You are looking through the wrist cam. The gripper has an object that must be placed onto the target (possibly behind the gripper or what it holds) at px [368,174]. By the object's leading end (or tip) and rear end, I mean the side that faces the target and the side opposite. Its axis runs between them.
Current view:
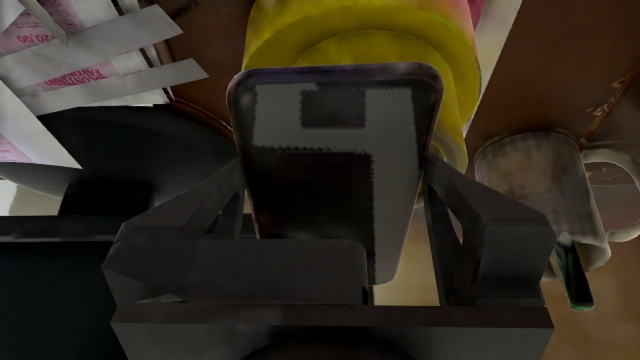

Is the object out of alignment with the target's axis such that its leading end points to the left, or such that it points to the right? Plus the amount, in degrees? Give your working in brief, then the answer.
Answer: Leading end at [333, 196]
10 mm back along its center line: [333, 214]
If it were straight, that would be at [333, 215]
The difference has a component of 0.2 px to the right
At about 2.17 px/mm, that's 0.2 / 2.17 = 0.1 mm
Its rear end leans asin(0.1 / 10) = 1° that way, so its leading end points to the left
Answer: 1° left

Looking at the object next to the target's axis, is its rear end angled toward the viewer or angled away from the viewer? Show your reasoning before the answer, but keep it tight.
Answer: If it were straight, the object would be seen about 61° from end-on
It's seen about 54° from end-on
Its rear end leans 61 - 54 = 7° toward the viewer, so its leading end points away from the viewer
Answer: Toward

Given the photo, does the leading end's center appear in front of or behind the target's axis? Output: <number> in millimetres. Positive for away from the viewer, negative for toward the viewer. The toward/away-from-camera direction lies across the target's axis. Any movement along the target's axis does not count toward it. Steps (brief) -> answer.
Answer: Leading end at [333, 196], target at [368, 174]
Gap along the axis ≈ 16.2 mm
Pushed straight on, it lands at [333, 167]
Its miss has a component of 6.5 px toward the viewer
Scale that way ≈ 1.08 px/mm
Offset = 6.5 / 1.08 = 6.0 mm
Answer: -6.0
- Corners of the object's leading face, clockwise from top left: [222, 59], [446, 58], [397, 276], [268, 275]
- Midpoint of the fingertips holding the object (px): [332, 166]
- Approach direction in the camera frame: [0.02, -0.86, 0.52]
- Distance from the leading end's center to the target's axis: 18.3 mm
